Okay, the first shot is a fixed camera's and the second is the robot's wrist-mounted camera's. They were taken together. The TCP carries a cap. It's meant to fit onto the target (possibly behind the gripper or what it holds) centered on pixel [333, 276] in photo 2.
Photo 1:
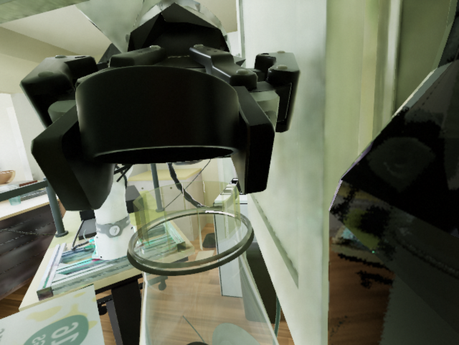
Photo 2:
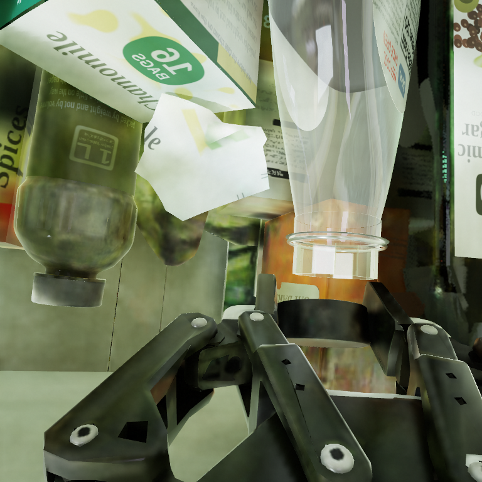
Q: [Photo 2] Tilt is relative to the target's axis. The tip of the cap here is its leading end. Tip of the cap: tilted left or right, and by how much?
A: Left by 4°
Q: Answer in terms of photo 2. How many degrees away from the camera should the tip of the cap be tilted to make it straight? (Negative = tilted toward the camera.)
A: -11°
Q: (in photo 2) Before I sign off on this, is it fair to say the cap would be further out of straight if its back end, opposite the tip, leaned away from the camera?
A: No
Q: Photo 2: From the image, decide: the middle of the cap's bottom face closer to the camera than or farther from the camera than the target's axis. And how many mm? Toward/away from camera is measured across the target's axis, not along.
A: farther, 8.7 mm
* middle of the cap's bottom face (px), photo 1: [169, 158]
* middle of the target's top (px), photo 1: [188, 192]
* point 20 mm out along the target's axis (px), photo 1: [180, 130]
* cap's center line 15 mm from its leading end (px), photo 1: [165, 102]
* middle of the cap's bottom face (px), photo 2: [320, 306]
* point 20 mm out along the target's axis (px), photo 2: [330, 327]
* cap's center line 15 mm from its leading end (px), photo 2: [320, 343]
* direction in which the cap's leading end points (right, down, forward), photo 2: [0.05, -0.94, 0.33]
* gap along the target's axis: 12.8 mm
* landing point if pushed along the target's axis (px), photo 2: [321, 277]
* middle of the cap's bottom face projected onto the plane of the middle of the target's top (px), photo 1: [175, 203]
